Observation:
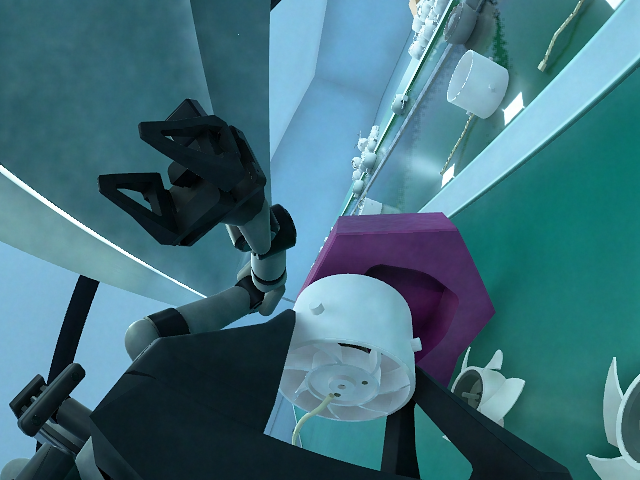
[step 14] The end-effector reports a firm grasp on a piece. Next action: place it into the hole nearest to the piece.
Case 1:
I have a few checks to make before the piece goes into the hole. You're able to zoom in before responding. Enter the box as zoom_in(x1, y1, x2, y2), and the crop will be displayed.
zoom_in(110, 120, 470, 480)
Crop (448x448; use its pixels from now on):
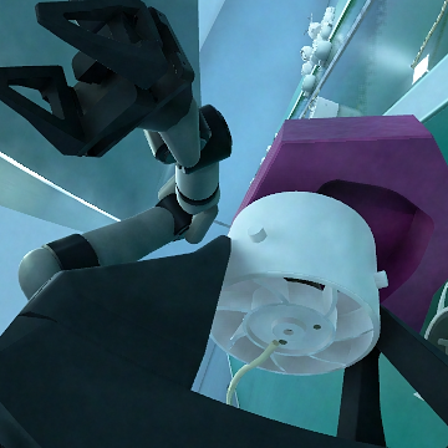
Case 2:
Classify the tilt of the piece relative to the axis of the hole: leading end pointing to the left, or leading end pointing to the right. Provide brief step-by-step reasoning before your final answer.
Leading end at (300, 252)
30 mm back along its center line: (289, 323)
If it were straight, that would be at (298, 315)
The difference has a component of 10.3 px to the left
At about 3.6 px/mm, that's 10.3 / 3.6 = 2.9 mm
Its rear end leans asin(2.9 / 30) = 6° that way, so its leading end points to the right
Final answer: Right
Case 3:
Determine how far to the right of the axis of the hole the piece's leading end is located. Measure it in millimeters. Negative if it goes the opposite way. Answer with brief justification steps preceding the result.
Leading end at (300, 252), hole at (356, 250)
Gap along the axis ≈ 6.4 mm
Pushed straight in, it lands at (301, 241)
Its miss has a component of 54.1 px to the left
Scale that way ≈ 2.83 px/mm
Offset = 54.1 / 2.83 = 19.1 mm
Final answer: -19.1
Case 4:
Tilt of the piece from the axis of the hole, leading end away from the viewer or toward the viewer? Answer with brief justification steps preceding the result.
Leading end at (300, 252)
30 mm back along its center line: (289, 323)
If it were straight, that would be at (298, 315)
The difference has a component of 8.8 px away from the viewer
At about 2.47 px/mm, that's 8.8 / 2.47 = 3.6 mm
Its rear end leans asin(3.6 / 30) = 7° that way, so its leading end points toward the viewer
Final answer: Toward
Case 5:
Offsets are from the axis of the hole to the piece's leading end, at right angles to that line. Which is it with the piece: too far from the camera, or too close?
Too close to the camera, 5.9 mm.
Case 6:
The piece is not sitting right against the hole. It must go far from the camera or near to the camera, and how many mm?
Far from the camera, by 5.9 mm.
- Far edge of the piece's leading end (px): (308, 299)
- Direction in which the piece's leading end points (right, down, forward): [0.18, -0.47, 0.87]
